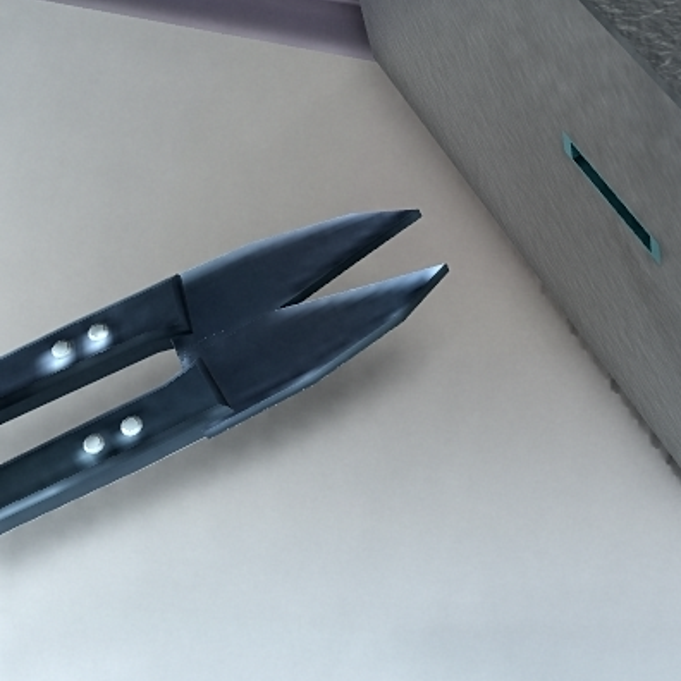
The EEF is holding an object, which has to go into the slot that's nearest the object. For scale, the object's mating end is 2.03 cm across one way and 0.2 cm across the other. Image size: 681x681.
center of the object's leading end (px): (434, 239)
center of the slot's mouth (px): (609, 195)
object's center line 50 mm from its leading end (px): (81, 408)
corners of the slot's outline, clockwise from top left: (570, 141), (650, 236), (651, 253), (572, 158)
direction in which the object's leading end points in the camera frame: [0.89, -0.45, 0.11]
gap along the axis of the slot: 22.3 mm
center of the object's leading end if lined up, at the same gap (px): (457, 262)
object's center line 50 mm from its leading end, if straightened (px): (63, 399)

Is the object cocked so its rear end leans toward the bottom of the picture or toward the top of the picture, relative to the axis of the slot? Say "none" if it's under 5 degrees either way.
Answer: none

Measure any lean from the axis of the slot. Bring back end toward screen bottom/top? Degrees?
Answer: Toward screen top, 2°

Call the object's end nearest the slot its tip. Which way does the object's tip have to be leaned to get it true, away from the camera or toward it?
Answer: Away

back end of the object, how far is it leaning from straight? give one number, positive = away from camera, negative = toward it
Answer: +10°

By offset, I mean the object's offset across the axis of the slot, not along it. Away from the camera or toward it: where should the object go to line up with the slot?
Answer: Toward it

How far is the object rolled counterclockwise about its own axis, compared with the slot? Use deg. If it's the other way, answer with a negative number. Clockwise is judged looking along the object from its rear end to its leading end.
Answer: -9
